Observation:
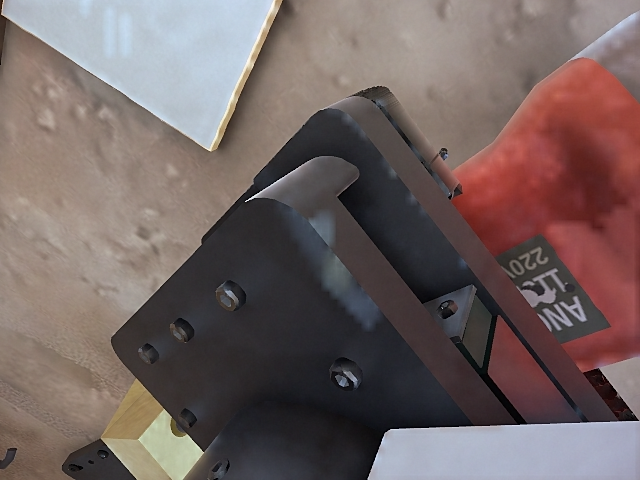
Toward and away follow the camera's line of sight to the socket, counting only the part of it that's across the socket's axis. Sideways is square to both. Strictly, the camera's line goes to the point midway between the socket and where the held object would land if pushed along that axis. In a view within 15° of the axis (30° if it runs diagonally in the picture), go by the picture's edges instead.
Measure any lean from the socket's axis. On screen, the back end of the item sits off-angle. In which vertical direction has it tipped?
Up

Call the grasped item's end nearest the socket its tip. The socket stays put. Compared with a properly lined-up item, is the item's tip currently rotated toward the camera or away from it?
The tip is rotated 11° away from the camera.
